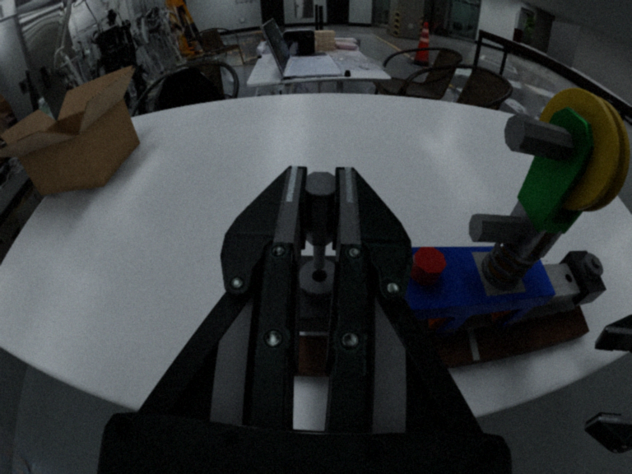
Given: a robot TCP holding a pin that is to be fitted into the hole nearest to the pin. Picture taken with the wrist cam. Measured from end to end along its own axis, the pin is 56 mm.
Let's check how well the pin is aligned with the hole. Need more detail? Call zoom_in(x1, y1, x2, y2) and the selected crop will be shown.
zoom_in(250, 220, 350, 320)
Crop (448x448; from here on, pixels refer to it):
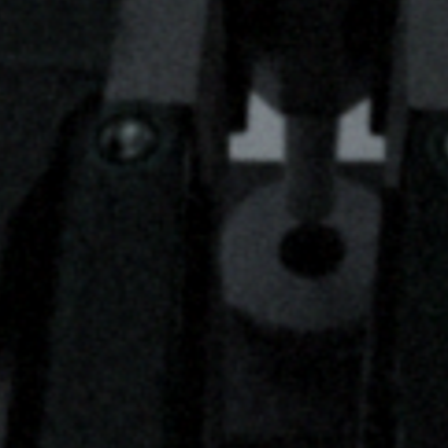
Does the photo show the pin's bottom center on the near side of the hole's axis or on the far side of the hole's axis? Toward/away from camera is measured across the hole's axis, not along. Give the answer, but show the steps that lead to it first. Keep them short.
Bottom at (309, 206), hole at (312, 250)
Gap along the axis ≈ 12.6 mm
Pushed straight in, it lands at (310, 263)
Its miss has a component of 13.5 px to the near side
Scale that way ≈ 6.6 px/mm
Offset = 13.5 / 6.6 = 2.0 mm
=> Near side
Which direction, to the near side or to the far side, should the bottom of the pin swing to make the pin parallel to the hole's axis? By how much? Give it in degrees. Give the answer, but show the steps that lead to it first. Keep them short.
Bottom at (309, 206)
30 mm back along its center line: (313, 38)
If it were straight, that would be at (306, 32)
The difference has a component of 6.2 px to the near side
At about 7.36 px/mm, that's 6.2 / 7.36 = 0.8 mm
Its top leans asin(0.8 / 30) = 2° that way, so its bottom points to the far side
=> Near side, 2°
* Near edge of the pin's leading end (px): (310, 227)
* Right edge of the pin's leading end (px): (335, 206)
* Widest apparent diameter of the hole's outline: 58 px
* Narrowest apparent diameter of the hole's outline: 47 px
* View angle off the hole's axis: 33°
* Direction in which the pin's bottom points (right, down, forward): [0.00, 0.64, 0.77]
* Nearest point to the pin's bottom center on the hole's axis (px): (311, 192)
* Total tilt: 2°
